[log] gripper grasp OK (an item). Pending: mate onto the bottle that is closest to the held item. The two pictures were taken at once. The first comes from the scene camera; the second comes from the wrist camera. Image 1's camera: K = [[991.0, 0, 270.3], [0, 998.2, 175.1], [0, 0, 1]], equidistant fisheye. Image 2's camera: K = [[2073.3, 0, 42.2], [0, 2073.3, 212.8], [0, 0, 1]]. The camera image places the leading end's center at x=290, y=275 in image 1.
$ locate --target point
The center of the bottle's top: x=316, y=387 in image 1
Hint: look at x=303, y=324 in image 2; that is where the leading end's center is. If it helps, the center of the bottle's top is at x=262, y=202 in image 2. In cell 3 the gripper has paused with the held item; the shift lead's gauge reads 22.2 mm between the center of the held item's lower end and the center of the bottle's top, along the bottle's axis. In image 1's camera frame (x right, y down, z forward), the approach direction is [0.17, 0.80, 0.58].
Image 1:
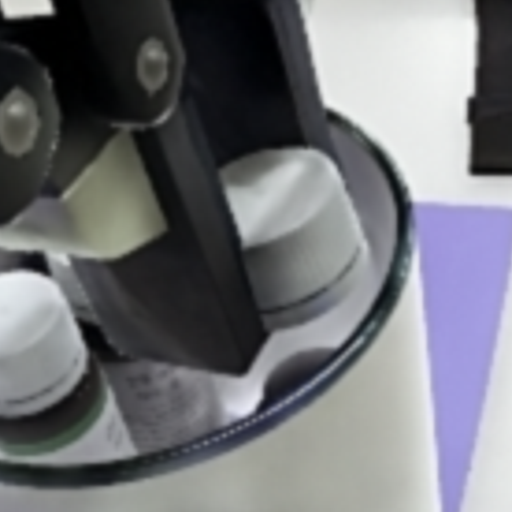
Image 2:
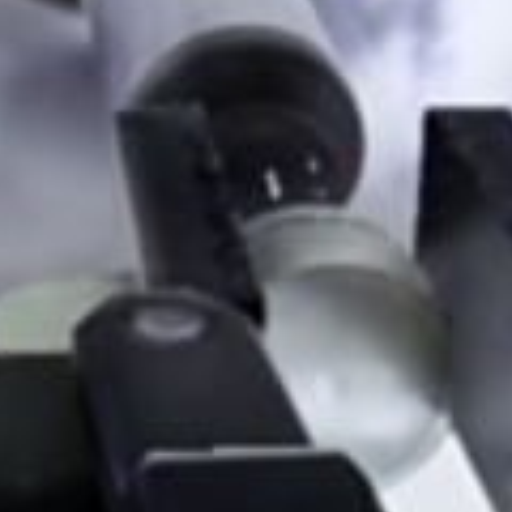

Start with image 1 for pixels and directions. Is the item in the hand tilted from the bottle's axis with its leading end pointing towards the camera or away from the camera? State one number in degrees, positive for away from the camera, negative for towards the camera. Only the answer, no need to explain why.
-5
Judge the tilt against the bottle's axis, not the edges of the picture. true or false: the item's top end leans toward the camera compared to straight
false
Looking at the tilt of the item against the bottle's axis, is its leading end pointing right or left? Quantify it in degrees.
Right, 9°
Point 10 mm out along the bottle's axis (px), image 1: x=306, y=339
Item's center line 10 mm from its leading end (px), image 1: x=264, y=216
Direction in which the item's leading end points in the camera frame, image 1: [0.33, 0.80, 0.51]
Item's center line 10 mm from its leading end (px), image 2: x=325, y=371
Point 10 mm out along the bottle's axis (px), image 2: x=280, y=255
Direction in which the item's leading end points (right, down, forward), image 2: [-0.06, -0.32, 0.95]
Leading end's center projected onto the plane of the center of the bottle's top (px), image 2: x=259, y=199
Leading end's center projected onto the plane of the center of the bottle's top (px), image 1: x=314, y=388
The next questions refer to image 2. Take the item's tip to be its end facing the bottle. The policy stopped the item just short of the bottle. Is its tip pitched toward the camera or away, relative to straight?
Its tip is pitched away from the camera.
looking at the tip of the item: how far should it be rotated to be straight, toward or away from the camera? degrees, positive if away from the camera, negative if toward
-10°
